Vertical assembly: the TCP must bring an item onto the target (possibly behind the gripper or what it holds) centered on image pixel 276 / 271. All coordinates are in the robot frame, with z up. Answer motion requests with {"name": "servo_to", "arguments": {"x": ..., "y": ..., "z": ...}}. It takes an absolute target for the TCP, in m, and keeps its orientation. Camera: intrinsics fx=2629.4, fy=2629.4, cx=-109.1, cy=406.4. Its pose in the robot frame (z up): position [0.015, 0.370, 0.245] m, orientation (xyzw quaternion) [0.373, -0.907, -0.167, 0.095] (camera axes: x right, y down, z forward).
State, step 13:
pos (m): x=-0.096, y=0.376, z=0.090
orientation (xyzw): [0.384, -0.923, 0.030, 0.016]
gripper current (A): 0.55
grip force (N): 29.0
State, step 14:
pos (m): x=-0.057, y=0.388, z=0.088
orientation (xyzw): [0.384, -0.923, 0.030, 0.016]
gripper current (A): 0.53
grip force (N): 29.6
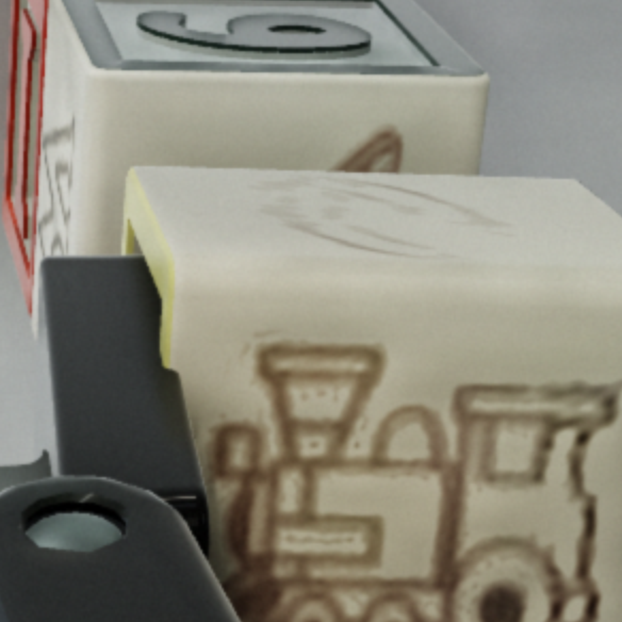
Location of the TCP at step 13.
x=-0.096, y=0.376, z=0.090
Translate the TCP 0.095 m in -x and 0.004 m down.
{"name": "servo_to", "arguments": {"x": -0.152, "y": 0.388, "z": 0.084}}
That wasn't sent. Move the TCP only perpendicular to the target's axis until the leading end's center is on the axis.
{"name": "servo_to", "arguments": {"x": -0.057, "y": 0.388, "z": 0.088}}
